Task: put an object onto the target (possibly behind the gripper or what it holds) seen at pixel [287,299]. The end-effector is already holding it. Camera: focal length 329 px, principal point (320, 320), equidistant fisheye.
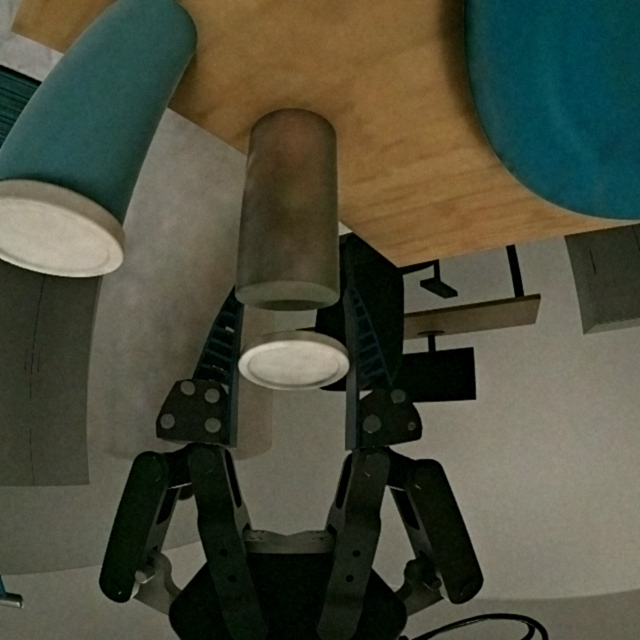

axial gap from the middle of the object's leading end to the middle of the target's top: 20.8 mm
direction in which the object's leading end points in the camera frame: [-0.03, -0.83, 0.56]
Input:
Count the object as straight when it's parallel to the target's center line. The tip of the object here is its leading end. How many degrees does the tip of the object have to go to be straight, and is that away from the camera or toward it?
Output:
22°, toward the camera
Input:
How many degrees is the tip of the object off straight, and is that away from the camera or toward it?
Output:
22°, away from the camera
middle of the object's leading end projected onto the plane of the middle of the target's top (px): (294, 306)
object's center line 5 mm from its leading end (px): (293, 370)
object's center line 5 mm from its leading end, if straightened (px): (294, 371)
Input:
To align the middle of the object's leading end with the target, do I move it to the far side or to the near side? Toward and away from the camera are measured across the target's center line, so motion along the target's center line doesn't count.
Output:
near side
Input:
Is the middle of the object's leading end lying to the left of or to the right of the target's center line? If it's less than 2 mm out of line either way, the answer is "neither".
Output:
right
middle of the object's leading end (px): (294, 358)
